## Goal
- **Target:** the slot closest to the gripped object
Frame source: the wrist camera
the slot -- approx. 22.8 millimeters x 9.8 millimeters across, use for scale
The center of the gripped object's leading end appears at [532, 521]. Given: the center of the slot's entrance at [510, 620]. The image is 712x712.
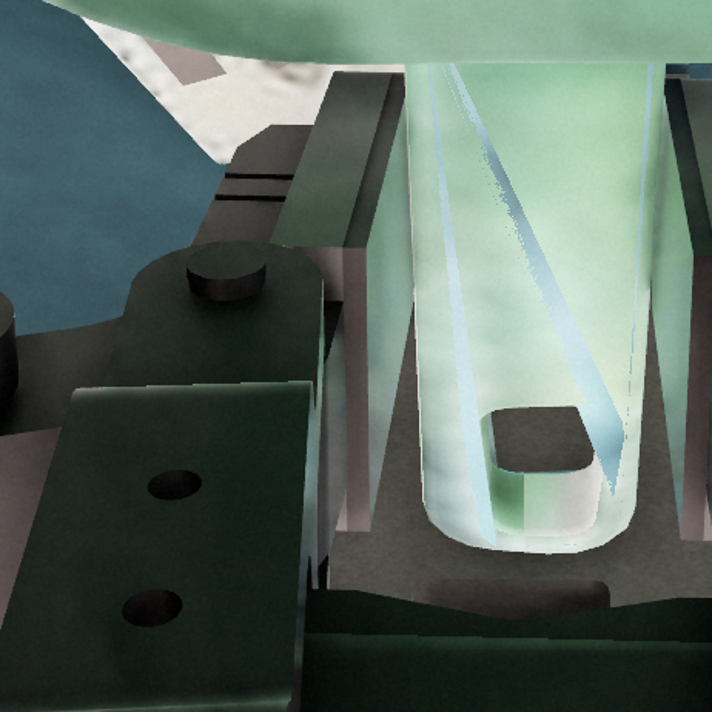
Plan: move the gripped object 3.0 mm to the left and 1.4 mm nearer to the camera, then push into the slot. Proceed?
No. Swing the gripped object's tail end 3° nearer to the camera, pivoting on its leading end. Then make that move, and push it straight in.
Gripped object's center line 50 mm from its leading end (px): [538, 214]
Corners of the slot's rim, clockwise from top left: [413, 578], [609, 580], [610, 663], [407, 661]
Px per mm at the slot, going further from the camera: 8.4
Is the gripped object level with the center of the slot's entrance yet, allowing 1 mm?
No
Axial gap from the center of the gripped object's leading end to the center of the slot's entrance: 19.9 mm
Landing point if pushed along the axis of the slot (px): [536, 606]
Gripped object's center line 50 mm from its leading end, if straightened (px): [520, 239]
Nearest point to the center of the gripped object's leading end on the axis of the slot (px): [504, 535]
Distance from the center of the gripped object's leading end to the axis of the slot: 3.3 mm
